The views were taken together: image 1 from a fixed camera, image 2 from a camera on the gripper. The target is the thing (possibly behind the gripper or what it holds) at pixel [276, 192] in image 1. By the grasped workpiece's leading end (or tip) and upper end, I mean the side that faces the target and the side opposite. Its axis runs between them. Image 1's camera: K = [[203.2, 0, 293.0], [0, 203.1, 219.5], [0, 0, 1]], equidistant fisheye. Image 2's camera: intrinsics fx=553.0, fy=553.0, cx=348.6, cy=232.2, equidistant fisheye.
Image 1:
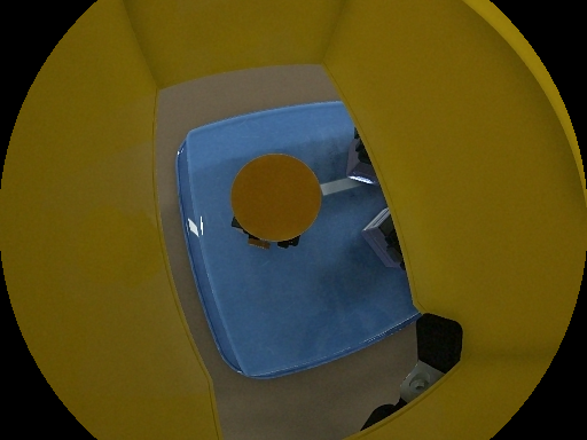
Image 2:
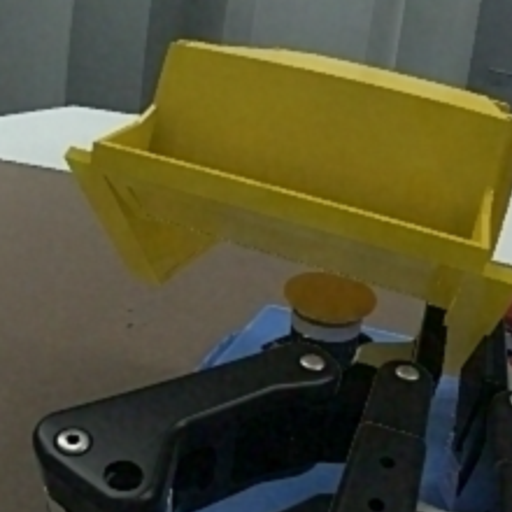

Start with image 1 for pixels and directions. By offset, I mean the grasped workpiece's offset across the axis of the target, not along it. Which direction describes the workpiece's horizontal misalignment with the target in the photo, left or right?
Left

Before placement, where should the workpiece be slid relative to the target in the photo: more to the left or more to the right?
It should be slid more to the right.

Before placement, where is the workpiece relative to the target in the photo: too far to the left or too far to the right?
It's too far to the left.

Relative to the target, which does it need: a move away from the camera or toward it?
toward

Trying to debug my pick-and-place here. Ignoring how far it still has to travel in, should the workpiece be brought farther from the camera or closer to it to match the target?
Closer

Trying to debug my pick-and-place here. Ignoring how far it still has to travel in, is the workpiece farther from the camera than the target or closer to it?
Farther

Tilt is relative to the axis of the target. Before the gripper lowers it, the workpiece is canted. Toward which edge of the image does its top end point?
Right

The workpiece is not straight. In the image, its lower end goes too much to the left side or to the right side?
left
